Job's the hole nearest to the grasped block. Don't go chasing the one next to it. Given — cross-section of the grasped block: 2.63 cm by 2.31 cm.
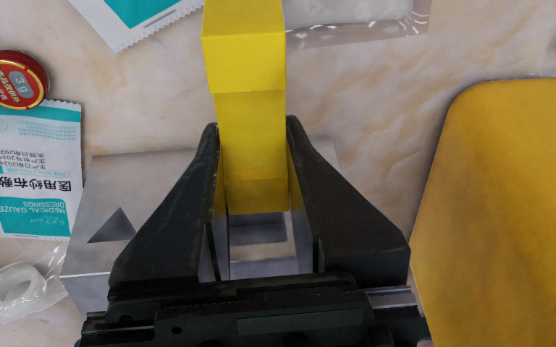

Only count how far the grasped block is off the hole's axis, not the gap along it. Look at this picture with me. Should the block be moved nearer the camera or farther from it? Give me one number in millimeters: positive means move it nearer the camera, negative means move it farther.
-6 mm

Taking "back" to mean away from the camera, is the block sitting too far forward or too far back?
too far forward

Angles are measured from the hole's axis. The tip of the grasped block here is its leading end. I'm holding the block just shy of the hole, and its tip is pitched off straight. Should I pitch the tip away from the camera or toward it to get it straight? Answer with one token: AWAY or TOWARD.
TOWARD

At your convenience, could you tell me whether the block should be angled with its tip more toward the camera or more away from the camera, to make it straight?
Toward

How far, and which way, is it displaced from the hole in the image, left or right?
2 mm right
